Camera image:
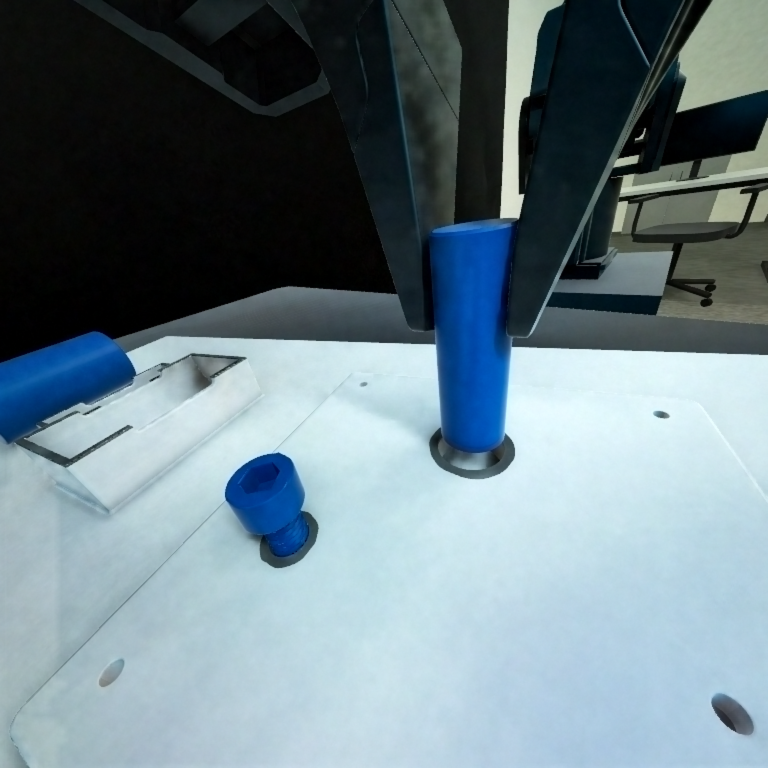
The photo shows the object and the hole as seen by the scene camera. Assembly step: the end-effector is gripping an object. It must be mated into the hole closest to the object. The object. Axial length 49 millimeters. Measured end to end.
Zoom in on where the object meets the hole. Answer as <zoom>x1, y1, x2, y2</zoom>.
<zoom>250, 130, 650, 530</zoom>
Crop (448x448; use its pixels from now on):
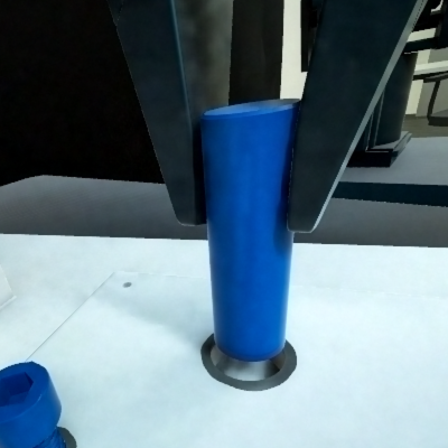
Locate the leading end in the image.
(248, 338)
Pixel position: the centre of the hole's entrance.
(246, 353)
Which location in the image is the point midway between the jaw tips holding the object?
(254, 227)
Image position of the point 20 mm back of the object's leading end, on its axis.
(248, 265)
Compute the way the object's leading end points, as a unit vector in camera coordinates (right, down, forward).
[0.15, 0.84, 0.51]
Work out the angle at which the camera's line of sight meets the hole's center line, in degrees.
47
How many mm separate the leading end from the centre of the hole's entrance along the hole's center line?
3.0 mm
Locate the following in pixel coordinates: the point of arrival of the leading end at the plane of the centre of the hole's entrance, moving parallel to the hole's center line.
(248, 348)
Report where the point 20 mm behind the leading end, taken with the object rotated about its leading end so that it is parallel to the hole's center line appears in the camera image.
(248, 265)
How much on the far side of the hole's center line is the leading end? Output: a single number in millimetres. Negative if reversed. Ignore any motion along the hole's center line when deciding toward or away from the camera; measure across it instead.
1.7
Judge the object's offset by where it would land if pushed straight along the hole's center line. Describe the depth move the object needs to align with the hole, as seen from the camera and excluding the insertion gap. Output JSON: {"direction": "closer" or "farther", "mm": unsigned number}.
{"direction": "closer", "mm": 1.7}
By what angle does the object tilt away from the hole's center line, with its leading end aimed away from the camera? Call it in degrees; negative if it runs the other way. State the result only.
0
